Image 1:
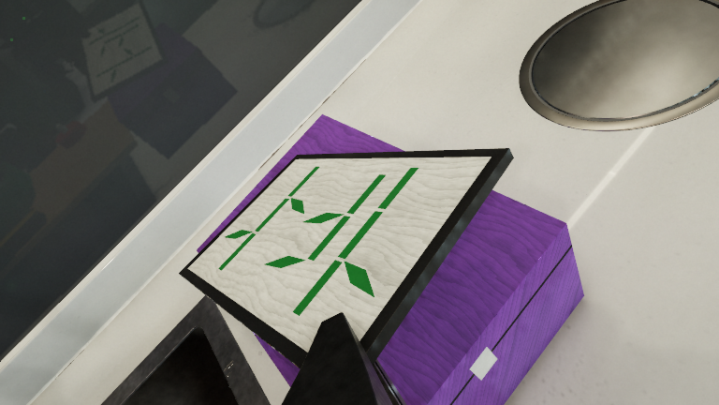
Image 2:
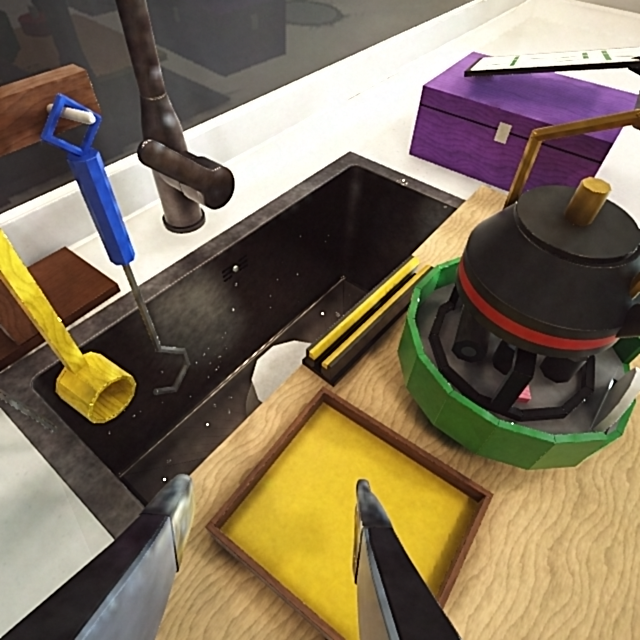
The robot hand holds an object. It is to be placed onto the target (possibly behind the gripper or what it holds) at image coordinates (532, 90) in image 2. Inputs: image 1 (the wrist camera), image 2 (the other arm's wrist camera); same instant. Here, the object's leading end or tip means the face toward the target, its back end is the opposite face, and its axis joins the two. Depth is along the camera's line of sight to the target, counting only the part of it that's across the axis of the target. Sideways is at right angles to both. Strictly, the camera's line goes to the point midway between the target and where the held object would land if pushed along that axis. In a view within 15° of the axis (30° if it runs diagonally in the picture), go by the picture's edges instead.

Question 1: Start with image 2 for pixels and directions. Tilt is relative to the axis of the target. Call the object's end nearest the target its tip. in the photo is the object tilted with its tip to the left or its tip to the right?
right

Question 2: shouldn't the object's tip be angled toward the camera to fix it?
no

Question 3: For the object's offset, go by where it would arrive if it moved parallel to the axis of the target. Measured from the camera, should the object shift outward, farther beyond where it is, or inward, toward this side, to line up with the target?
Outward

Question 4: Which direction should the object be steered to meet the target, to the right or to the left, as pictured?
It should be steered to the left.

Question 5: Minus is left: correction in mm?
-16 mm

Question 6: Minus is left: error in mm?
16 mm
